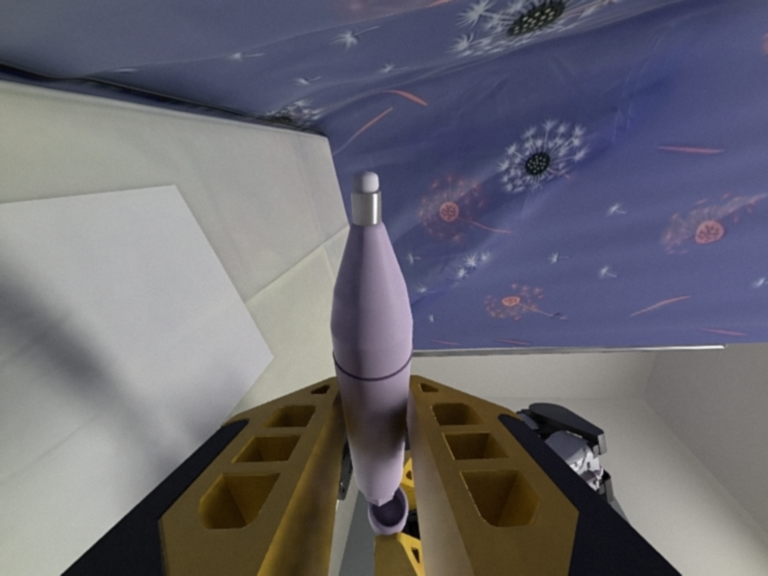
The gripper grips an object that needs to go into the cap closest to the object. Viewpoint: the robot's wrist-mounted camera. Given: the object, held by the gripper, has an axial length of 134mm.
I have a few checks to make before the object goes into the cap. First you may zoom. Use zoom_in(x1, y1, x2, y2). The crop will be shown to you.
zoom_in(300, 416, 460, 576)
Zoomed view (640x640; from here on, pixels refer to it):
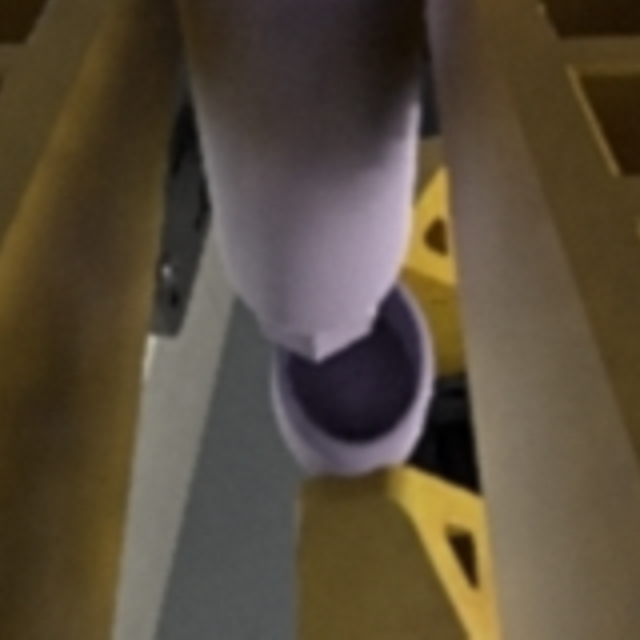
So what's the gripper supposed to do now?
Tilt the object's back end 3° right, pivoting on its leading end. Move the object 6 mm right and 2 mm away from the camera. Then guide it straight in.
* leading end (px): x=316, y=269
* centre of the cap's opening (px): x=353, y=351
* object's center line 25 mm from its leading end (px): x=311, y=168
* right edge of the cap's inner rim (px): x=422, y=364
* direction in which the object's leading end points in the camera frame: [0.01, 0.85, 0.53]
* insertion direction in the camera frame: [-0.04, 0.85, 0.52]
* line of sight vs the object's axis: 19°
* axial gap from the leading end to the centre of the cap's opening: 28 mm
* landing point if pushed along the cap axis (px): x=309, y=359
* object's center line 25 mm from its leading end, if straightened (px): x=324, y=166
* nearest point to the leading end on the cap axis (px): x=366, y=261
